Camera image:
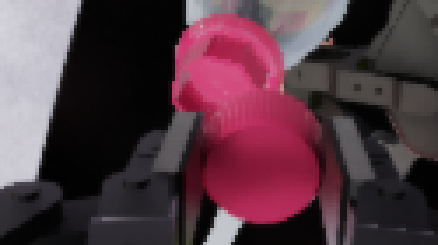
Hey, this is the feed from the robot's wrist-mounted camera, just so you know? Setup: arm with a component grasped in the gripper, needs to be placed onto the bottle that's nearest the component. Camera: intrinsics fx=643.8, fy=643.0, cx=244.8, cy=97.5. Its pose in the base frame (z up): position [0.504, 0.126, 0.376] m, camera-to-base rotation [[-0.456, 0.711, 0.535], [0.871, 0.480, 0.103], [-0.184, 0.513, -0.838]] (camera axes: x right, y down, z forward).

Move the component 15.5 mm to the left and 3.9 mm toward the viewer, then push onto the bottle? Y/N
No. Tilt the component's rear end 6° to the left and 8° away from the viewer, pivoting on its leading end. Then make that move, and slide it straight on.
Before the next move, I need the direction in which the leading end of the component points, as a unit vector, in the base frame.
[0.15, -0.08, -0.98]
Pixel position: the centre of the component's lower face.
[263, 142]
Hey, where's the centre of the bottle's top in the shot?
[215, 97]
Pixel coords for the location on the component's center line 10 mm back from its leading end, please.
[262, 162]
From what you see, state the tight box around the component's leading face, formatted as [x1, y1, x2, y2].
[204, 89, 322, 191]
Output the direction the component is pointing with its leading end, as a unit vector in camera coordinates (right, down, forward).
[0.04, -0.43, 0.90]
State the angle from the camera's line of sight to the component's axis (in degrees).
30°
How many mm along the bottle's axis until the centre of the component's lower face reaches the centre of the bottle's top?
6.6 mm
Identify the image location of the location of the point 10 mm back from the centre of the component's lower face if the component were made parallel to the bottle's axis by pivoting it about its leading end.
[256, 165]
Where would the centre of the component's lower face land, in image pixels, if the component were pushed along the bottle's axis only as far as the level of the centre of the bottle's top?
[267, 128]
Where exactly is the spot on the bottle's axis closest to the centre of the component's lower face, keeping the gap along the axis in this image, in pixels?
[209, 110]
